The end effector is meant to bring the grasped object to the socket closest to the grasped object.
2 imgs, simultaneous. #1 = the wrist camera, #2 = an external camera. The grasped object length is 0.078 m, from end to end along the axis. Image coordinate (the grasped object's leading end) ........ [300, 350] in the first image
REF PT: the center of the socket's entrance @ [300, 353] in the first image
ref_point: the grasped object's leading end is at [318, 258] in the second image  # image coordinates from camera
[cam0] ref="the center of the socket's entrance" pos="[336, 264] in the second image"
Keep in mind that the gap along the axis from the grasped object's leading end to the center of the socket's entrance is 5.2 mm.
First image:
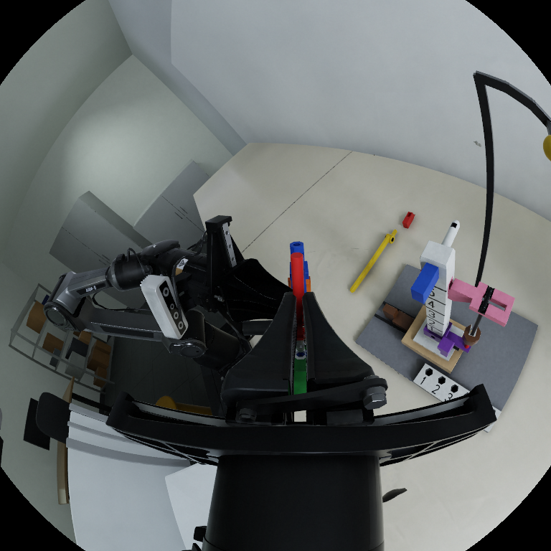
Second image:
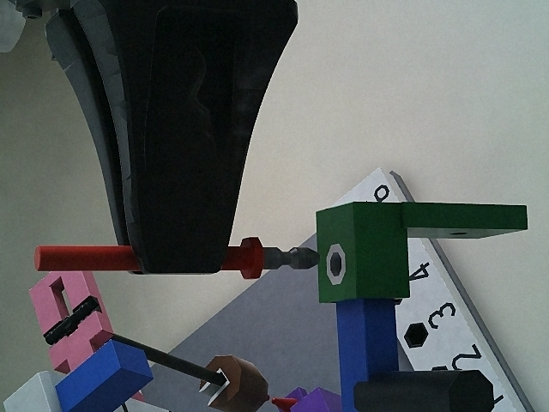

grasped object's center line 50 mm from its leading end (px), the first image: [298, 298]
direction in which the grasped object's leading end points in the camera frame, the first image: [0.09, 0.82, 0.56]
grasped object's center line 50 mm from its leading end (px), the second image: [144, 258]
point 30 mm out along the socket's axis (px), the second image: [235, 263]
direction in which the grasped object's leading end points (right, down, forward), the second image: [0.91, 0.02, 0.41]
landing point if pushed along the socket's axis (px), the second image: [335, 258]
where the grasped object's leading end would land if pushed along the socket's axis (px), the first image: [300, 355]
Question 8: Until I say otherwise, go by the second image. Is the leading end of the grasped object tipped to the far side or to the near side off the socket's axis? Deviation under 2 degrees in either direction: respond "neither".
neither
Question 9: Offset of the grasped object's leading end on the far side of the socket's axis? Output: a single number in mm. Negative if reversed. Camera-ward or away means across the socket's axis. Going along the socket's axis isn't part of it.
0.4
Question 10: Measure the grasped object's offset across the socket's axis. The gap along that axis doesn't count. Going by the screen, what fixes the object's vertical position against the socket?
Bring it lower
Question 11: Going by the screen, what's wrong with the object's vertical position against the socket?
It's high
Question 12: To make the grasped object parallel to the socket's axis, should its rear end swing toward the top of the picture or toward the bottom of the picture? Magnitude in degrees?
up, 1 degree
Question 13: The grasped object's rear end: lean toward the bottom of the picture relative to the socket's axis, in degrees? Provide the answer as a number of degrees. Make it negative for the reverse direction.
1
